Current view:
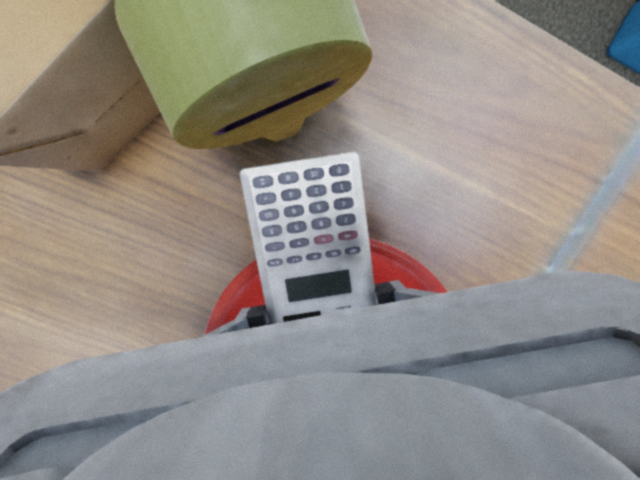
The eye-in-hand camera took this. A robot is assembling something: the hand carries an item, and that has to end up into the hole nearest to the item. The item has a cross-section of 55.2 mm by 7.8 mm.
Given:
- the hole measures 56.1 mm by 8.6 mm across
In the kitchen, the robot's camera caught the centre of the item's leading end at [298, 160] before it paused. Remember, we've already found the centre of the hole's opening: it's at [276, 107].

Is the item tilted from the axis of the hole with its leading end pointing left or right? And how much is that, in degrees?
Right, 14°
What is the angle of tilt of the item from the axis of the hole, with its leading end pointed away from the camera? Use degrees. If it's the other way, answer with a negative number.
-1
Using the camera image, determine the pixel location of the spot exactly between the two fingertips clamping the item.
[322, 306]
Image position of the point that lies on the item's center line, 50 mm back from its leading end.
[315, 264]
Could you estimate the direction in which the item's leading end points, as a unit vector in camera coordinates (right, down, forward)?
[-0.15, -0.97, -0.19]
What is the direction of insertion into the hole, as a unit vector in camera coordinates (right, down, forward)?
[-0.39, -0.91, -0.17]
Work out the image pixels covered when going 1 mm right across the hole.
2.2
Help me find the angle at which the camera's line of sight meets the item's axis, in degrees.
85°
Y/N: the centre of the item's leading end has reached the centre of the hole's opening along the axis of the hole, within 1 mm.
No
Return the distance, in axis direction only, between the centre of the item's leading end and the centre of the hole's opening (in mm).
24.8 mm
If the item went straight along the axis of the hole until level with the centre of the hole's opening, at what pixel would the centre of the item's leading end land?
[276, 107]
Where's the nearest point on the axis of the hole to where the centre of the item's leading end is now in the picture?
[298, 160]
